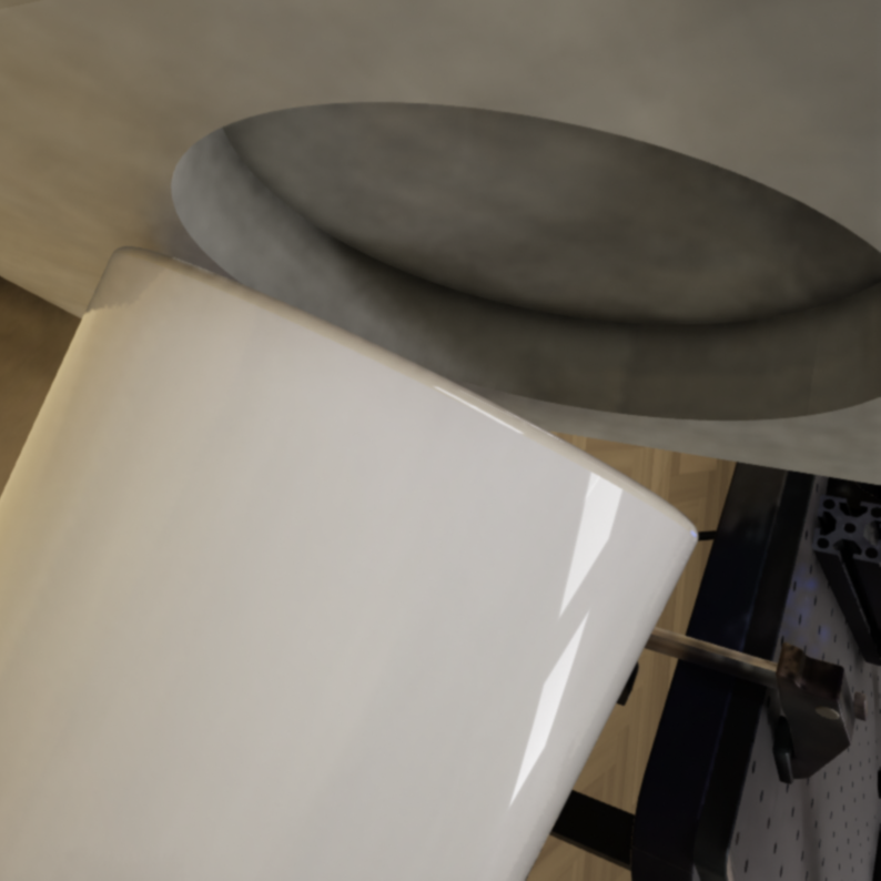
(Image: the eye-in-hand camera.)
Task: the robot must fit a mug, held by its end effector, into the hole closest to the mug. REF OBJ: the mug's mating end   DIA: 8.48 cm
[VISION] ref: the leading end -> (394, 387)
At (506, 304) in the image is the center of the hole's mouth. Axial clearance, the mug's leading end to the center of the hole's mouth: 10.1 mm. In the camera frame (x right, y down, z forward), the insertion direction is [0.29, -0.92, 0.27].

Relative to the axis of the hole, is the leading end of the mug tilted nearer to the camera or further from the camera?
nearer
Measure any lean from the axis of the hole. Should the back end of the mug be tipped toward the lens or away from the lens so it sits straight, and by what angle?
Toward the lens, 8°
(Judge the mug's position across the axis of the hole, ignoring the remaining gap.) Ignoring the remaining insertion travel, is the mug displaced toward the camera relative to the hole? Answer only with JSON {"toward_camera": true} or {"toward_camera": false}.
{"toward_camera": false}
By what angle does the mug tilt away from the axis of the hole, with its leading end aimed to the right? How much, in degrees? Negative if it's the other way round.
11
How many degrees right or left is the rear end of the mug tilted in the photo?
11° left.
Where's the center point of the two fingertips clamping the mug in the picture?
(90, 811)
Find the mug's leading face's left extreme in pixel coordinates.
(135, 262)
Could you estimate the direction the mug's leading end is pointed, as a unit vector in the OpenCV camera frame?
[0.45, -0.89, 0.11]
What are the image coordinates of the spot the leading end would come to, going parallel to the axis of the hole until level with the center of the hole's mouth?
(413, 320)
